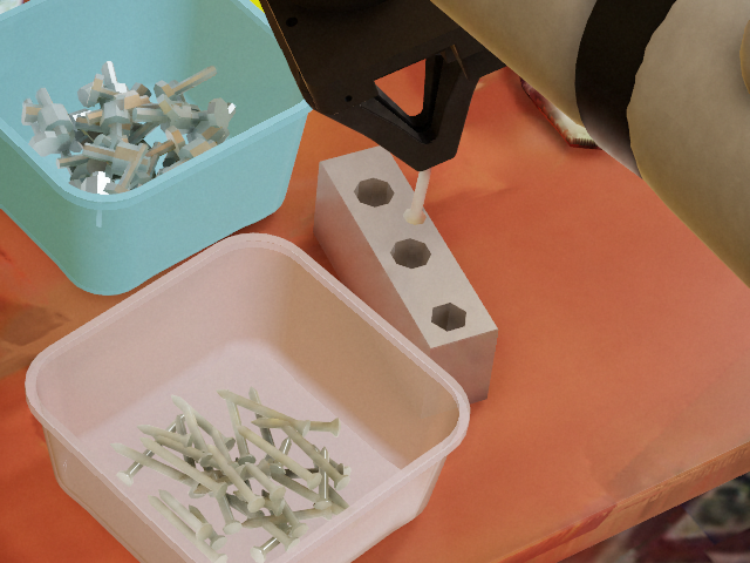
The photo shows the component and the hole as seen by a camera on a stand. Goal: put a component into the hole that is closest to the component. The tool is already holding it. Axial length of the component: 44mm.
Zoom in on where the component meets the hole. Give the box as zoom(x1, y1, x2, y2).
zoom(360, 150, 520, 310)
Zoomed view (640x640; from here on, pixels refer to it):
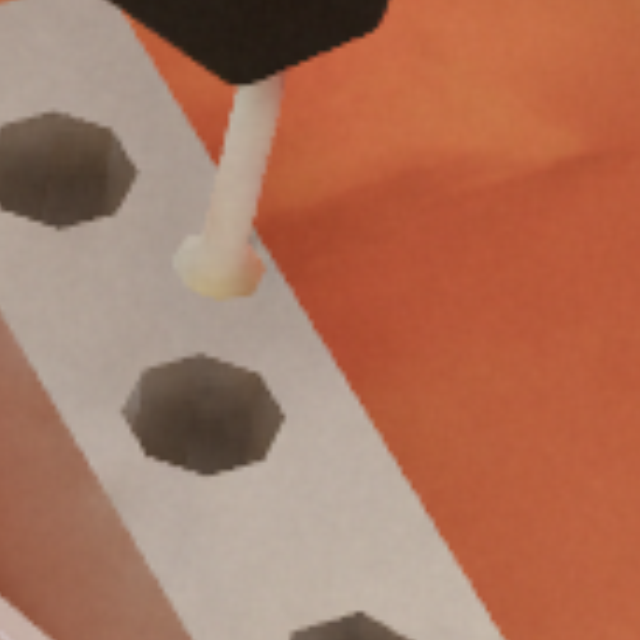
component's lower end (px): (216, 277)
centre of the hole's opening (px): (203, 415)
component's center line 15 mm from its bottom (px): (247, 145)
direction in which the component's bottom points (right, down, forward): [-0.17, 0.73, 0.66]
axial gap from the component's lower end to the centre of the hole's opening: 14.6 mm
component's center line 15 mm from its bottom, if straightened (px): (231, 155)
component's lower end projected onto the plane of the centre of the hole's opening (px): (201, 393)
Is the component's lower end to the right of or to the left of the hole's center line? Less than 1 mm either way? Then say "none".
none
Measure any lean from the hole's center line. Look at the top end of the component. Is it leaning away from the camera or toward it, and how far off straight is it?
Away from the camera, 6 degrees
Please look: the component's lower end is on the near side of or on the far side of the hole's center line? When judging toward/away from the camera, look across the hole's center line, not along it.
far side
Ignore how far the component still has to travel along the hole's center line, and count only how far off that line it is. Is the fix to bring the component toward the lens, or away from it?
Toward the lens, 2.5 mm.
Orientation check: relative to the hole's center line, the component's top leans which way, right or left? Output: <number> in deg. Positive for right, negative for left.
5
